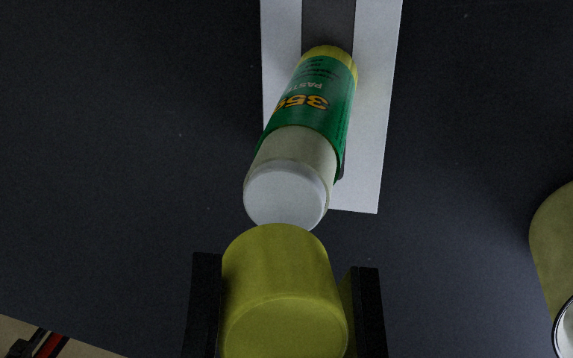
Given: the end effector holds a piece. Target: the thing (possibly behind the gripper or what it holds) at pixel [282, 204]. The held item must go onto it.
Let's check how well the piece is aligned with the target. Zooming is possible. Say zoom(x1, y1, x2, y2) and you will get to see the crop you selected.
zoom(130, 60, 420, 350)
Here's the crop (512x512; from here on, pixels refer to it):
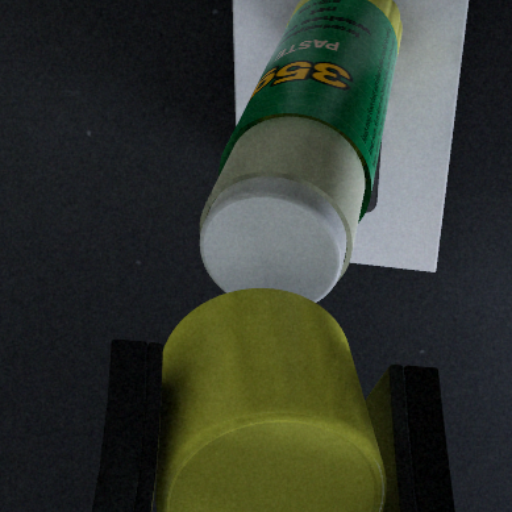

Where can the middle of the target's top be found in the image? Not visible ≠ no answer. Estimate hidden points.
(269, 255)

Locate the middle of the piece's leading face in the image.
(256, 370)

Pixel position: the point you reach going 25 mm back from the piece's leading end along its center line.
(270, 482)

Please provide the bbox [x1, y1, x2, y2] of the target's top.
[198, 192, 342, 313]

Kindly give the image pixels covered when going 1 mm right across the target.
5.9

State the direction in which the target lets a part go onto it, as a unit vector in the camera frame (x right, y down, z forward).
[0.19, -0.53, 0.83]

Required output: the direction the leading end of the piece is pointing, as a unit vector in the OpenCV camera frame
[-0.10, -0.43, 0.90]

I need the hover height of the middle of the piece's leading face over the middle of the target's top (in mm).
17.3 mm

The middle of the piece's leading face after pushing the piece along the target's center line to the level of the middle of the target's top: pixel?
(276, 302)

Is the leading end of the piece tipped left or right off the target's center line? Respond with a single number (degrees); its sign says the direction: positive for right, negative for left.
-14

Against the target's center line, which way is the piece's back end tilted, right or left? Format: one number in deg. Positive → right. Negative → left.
14

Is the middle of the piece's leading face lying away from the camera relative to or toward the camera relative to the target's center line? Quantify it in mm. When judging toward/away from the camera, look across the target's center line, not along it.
away, 9.2 mm

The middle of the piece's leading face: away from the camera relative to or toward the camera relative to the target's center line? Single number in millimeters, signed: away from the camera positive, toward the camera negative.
9.2

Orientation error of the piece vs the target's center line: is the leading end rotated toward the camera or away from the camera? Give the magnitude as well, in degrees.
away, 11°

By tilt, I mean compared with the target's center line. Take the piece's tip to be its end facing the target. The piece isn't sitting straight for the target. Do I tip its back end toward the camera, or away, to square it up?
Away

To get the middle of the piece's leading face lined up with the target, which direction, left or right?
left

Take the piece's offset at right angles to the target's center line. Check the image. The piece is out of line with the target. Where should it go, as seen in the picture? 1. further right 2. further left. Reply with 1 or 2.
2
